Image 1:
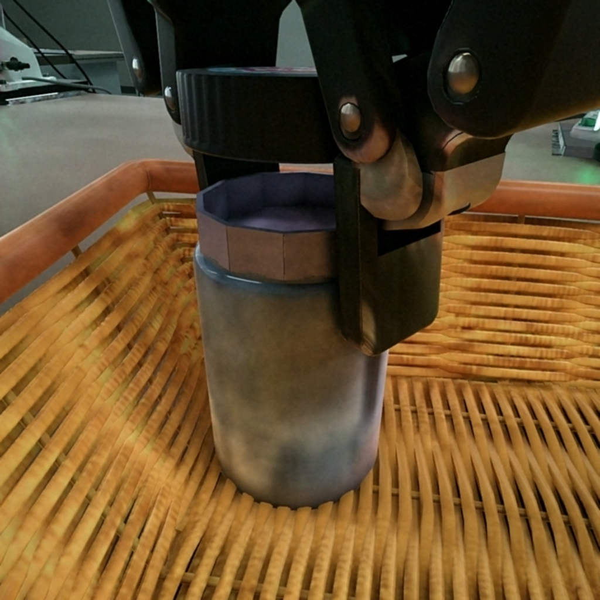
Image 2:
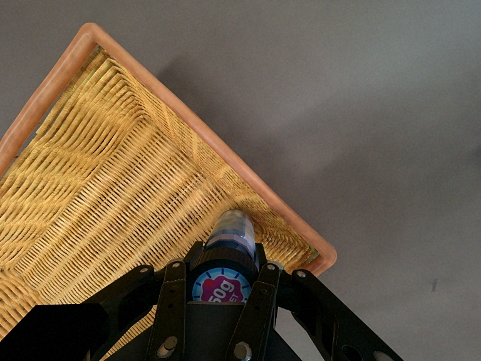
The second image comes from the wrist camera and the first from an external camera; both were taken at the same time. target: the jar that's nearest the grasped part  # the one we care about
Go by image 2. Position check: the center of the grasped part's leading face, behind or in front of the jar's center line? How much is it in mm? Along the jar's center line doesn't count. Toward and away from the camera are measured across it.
behind, 2 mm
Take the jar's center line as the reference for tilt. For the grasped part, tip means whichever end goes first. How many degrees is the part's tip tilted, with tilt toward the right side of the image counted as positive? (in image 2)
-2°
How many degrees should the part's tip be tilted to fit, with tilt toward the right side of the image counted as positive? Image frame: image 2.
2°
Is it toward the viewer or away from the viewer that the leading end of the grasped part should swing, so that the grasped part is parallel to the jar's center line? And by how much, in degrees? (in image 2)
away, 1°
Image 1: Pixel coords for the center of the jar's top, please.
[295, 196]
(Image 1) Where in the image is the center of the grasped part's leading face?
[306, 139]
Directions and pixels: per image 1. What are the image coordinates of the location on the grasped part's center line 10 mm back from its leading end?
[306, 88]
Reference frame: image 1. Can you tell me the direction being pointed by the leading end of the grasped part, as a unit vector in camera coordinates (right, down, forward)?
[0.00, 0.89, 0.46]
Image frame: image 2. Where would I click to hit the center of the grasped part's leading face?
[224, 279]
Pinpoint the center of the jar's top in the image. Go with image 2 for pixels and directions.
[227, 265]
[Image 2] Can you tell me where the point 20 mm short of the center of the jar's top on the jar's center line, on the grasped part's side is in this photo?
[223, 284]
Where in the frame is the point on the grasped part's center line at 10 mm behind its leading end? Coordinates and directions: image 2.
[222, 290]
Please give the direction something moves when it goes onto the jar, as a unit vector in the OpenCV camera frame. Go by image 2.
[0.06, -0.12, 0.99]
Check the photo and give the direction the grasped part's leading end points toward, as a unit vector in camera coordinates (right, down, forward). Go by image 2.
[0.02, -0.14, 0.99]
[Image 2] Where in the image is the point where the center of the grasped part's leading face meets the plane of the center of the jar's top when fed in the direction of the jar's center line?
[226, 267]
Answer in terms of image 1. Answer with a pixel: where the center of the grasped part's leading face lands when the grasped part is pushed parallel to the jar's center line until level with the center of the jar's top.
[305, 194]
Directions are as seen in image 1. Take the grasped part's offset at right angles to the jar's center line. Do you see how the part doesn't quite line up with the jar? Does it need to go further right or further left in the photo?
It needs to go further left.
